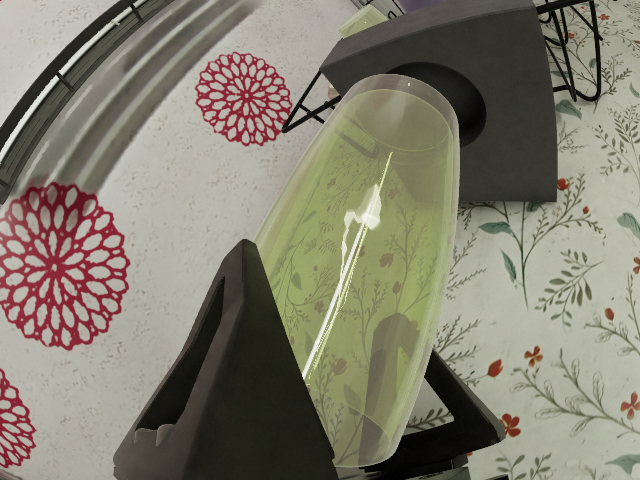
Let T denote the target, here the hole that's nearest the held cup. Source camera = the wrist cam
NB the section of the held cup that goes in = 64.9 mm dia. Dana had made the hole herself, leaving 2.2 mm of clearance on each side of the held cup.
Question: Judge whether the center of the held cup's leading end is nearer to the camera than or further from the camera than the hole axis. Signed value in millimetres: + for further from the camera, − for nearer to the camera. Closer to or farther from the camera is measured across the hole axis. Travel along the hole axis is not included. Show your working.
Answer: Leading end at (400, 117), hole at (428, 111)
Gap along the axis ≈ 25.4 mm
Pushed straight in, it lands at (408, 89)
Its miss has a component of 15.5 px nearer to the camera
Scale that way ≈ 1.29 px/mm
Offset = 15.5 / 1.29 = 12.0 mm
Answer: -12.0
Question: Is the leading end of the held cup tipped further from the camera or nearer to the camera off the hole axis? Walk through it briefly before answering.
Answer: If it were straight, the held cup would be seen about 43° from end-on
It's seen about 48° from end-on
Its rear end leans 48 - 43 = 5° further from the camera, so its leading end points nearer to the camera
Answer: Nearer
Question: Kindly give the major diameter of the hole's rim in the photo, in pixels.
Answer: 116
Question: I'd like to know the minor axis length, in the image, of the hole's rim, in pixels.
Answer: 85
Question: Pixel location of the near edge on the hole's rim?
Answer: (441, 65)
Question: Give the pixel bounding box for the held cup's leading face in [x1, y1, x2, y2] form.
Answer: [345, 72, 457, 153]
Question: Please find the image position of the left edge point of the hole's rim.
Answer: (372, 96)
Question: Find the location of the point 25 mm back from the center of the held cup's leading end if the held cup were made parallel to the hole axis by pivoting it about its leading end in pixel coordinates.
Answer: (389, 152)
